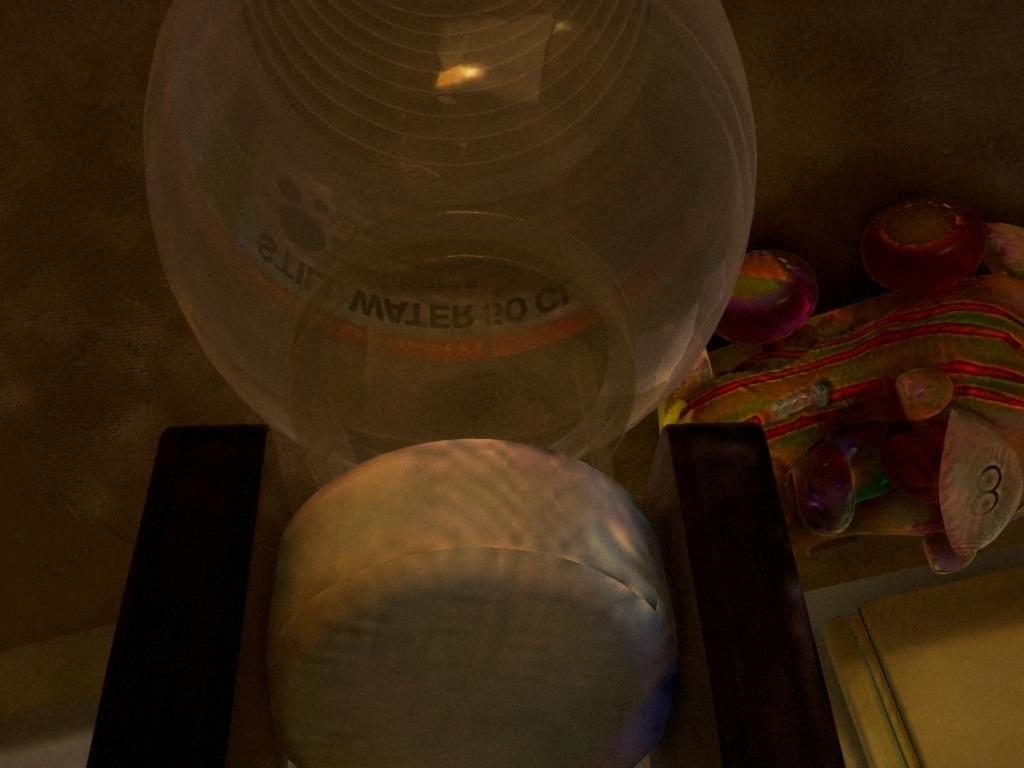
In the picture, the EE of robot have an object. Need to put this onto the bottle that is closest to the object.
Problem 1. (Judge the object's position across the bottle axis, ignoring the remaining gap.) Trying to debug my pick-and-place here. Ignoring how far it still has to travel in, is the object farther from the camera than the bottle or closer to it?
Farther
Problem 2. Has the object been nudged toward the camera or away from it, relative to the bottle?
Away from it
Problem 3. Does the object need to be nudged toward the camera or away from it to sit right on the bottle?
Toward it
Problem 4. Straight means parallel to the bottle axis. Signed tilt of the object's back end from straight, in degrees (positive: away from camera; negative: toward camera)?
-4°
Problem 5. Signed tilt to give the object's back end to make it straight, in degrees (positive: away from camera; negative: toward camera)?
+4°
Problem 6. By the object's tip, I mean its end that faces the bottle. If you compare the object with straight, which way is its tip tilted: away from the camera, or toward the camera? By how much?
Away from the camera, 4 degrees
